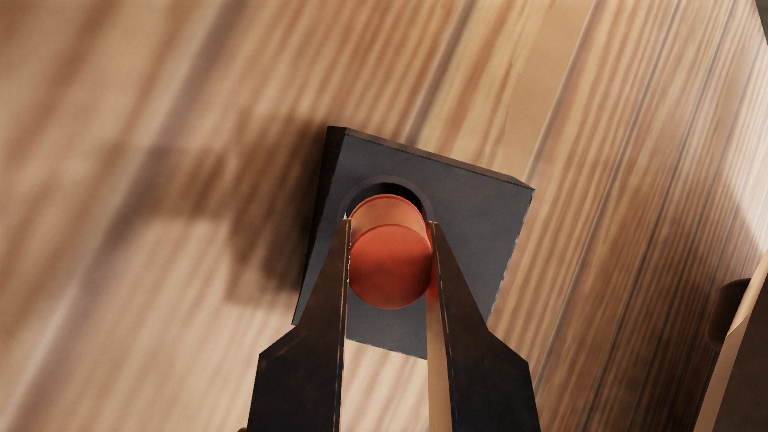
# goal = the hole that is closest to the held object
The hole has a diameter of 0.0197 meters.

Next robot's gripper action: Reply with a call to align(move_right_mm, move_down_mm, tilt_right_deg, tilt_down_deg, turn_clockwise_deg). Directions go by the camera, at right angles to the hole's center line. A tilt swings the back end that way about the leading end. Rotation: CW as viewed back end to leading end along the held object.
align(0.3, 0.1, 0, -1, 0)
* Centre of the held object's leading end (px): (385, 232)
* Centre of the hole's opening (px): (385, 223)
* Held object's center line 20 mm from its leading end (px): (389, 261)
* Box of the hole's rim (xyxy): [343, 182, 427, 263]
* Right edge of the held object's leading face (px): (425, 232)
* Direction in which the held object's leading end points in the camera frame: [-0.03, -0.24, 0.97]
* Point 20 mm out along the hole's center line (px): (389, 246)
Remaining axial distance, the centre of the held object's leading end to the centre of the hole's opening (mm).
Unclear when looking along the axis: about 0 to 12 mm. A look from the side would settle it.
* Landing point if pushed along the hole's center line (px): (384, 223)
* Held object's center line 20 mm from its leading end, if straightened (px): (389, 258)
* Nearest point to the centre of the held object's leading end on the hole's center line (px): (387, 232)
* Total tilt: 1 deg
